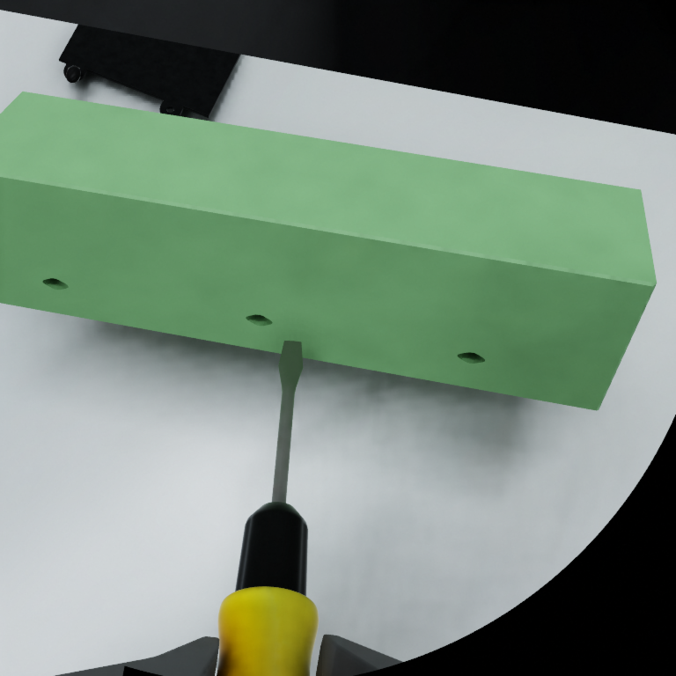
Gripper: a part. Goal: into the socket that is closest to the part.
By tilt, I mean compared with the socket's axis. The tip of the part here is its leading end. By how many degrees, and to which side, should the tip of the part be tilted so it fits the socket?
9° to the right

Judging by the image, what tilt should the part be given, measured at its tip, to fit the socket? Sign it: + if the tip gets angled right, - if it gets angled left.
9°

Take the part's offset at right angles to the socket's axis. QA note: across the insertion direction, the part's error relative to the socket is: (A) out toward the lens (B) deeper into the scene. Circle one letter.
A
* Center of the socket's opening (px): (259, 320)
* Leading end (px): (292, 341)
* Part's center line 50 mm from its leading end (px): (276, 530)
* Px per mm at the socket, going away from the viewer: 2.9
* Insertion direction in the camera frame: [0.18, -0.68, 0.71]
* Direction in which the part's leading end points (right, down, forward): [0.02, -0.71, 0.71]
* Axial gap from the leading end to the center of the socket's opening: 7.6 mm
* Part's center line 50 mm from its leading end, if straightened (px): (235, 522)
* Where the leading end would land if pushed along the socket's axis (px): (299, 319)
